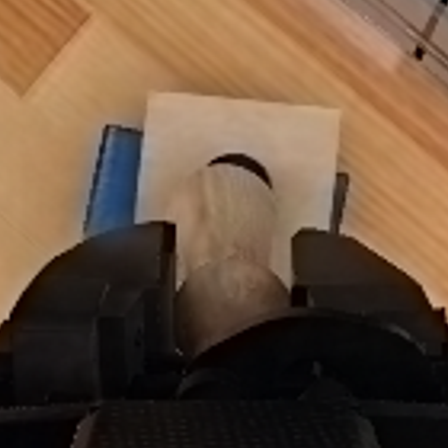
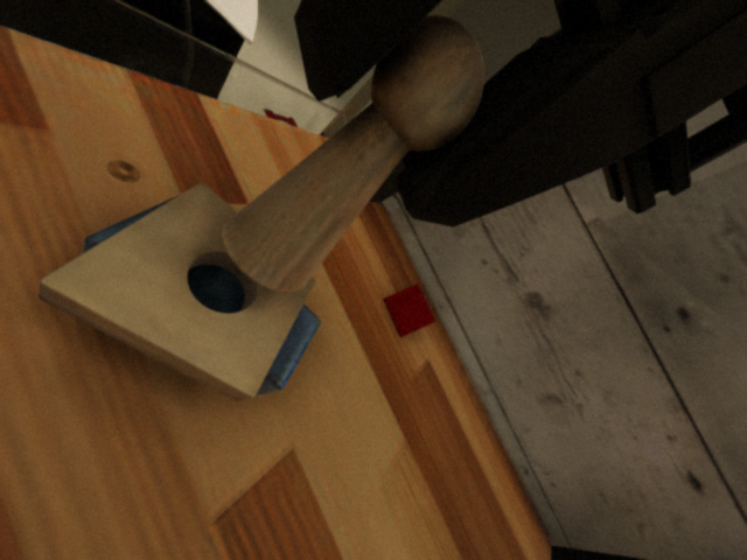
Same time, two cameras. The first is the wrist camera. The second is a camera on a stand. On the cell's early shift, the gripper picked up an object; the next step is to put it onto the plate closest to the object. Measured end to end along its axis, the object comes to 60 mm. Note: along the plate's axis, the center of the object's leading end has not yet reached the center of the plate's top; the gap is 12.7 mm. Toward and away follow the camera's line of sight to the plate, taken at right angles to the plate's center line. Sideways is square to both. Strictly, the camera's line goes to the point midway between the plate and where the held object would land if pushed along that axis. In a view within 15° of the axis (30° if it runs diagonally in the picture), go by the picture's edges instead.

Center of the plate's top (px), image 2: (225, 280)
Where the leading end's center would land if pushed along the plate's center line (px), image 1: (220, 212)
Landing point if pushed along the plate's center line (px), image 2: (245, 275)
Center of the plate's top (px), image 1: (236, 192)
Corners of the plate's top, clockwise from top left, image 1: (147, 87), (343, 108), (323, 294), (127, 275)
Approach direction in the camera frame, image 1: [-0.06, 0.10, 0.99]
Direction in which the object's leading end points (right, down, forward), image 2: [-0.73, 0.57, 0.38]
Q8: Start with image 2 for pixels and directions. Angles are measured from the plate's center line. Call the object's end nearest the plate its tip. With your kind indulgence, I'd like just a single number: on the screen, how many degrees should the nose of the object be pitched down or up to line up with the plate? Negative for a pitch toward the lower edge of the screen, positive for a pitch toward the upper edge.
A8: +4°
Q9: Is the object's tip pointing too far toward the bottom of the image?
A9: Yes
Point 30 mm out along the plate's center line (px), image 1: (241, 199)
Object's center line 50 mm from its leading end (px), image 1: (232, 318)
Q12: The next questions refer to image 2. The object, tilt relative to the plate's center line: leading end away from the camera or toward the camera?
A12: Toward
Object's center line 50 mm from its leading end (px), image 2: (424, 92)
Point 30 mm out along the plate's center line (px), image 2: (288, 222)
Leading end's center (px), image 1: (221, 216)
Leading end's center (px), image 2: (268, 255)
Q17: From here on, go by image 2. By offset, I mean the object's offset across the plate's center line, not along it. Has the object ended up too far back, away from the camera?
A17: Yes
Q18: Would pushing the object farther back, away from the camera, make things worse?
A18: Yes
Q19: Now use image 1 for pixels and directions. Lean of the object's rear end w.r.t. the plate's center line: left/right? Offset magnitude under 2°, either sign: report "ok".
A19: ok
